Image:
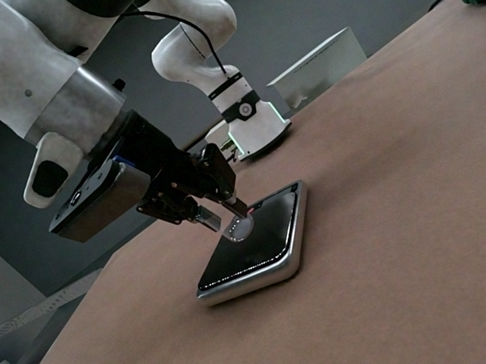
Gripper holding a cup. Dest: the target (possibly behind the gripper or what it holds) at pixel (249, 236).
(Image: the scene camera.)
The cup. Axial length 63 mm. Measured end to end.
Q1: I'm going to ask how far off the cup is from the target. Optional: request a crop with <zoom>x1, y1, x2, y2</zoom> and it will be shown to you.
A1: <zoom>110, 140, 310, 340</zoom>
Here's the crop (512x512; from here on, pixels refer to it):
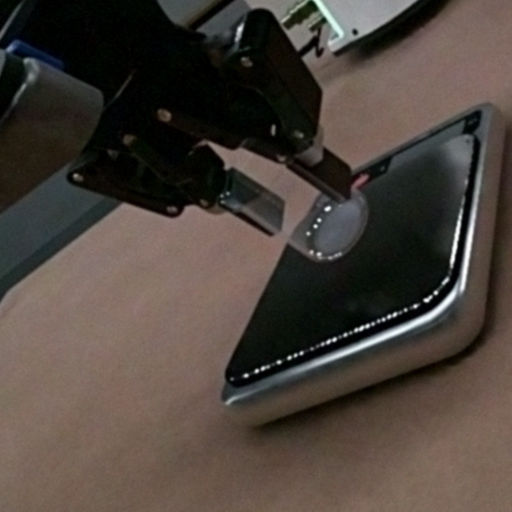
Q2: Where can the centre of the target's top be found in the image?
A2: (356,246)
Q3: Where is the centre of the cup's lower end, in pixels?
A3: (339,228)
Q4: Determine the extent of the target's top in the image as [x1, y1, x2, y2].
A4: [212, 123, 479, 390]
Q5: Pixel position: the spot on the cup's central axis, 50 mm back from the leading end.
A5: (273,178)
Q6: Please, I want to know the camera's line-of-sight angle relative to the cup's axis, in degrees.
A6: 55°
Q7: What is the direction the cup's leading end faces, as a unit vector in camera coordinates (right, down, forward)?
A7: [0.66, 0.57, 0.49]
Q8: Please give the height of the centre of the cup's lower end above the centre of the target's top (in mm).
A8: 14.0 mm
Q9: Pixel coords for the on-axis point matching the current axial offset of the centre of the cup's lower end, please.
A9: (340,227)
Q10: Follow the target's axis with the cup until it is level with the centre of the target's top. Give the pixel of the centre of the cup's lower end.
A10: (355,247)
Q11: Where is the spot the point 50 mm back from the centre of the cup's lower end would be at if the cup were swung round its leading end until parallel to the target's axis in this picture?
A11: (281,157)
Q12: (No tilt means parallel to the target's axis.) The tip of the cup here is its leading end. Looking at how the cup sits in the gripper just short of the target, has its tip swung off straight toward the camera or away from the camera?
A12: Its tip has swung 15° away from the camera.
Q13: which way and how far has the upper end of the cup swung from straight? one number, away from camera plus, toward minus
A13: -15°
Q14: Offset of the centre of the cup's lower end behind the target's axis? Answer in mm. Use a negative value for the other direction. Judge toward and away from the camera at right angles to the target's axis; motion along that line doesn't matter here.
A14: 0.9
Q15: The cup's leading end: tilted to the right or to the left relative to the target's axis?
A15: right
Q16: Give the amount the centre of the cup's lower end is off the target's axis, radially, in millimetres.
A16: 1.0 mm
